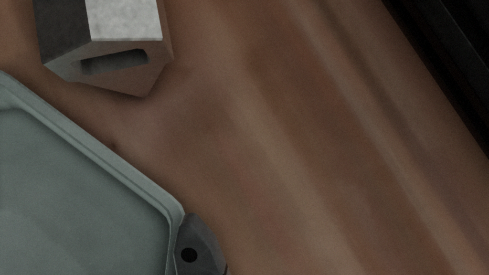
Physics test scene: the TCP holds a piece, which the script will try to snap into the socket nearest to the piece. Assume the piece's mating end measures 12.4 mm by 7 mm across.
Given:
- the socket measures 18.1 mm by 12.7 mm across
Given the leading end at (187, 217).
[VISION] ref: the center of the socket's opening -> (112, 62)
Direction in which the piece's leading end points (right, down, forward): [-0.22, -0.94, -0.27]
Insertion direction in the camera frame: [-0.20, -0.97, 0.16]
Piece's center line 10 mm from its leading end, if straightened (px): (194, 259)
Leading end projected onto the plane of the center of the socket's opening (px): (157, 54)
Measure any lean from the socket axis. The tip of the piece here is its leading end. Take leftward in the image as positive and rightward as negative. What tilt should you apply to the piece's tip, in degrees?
-6°
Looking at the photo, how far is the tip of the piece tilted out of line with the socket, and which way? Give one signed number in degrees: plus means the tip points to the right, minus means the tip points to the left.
-6°
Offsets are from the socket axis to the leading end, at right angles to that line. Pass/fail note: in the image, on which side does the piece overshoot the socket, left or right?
Right
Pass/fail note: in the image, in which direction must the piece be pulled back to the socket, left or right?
Left
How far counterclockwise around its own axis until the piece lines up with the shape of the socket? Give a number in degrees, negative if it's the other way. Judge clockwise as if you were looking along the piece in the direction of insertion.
-8
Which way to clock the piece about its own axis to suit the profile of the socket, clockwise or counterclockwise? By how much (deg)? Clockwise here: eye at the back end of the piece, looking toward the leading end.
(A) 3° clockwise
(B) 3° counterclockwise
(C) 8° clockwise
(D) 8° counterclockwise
C
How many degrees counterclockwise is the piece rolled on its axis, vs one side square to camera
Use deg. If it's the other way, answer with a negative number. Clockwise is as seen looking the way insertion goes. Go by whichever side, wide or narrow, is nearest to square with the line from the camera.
16
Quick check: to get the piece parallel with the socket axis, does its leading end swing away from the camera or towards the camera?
Away
